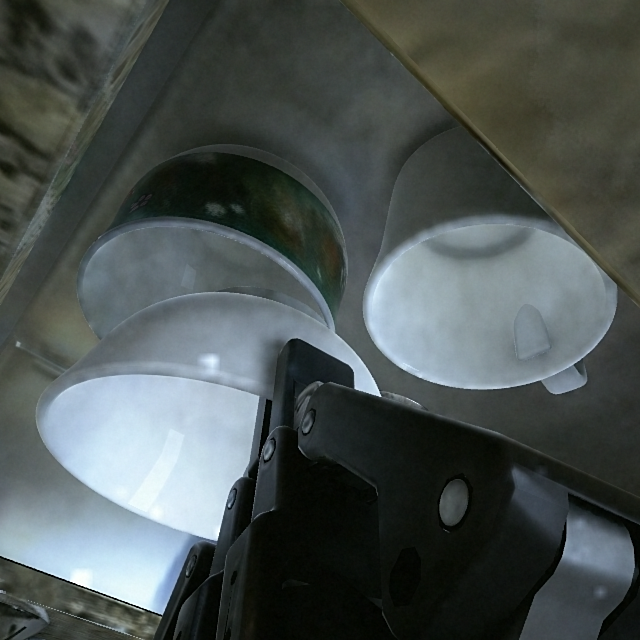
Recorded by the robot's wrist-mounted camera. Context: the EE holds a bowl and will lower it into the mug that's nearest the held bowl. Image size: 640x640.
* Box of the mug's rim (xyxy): [81, 228, 328, 403]
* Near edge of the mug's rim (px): [231, 239]
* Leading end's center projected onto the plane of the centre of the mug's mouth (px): [268, 323]
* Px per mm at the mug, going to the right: 2.2
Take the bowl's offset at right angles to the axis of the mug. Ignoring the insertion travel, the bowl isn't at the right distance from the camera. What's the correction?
Move it farther from the camera.
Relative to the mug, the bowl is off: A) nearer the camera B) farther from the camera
A
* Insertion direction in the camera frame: [0.15, -0.71, 0.68]
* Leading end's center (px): [263, 338]
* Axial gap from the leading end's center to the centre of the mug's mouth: 9.2 mm
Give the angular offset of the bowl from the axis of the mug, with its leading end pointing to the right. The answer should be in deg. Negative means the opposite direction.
0.4
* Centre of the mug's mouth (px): [205, 329]
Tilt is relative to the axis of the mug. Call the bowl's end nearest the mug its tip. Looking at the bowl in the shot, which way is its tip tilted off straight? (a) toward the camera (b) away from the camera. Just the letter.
a
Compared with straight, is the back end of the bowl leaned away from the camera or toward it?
Away from the camera
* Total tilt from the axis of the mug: 1.9°
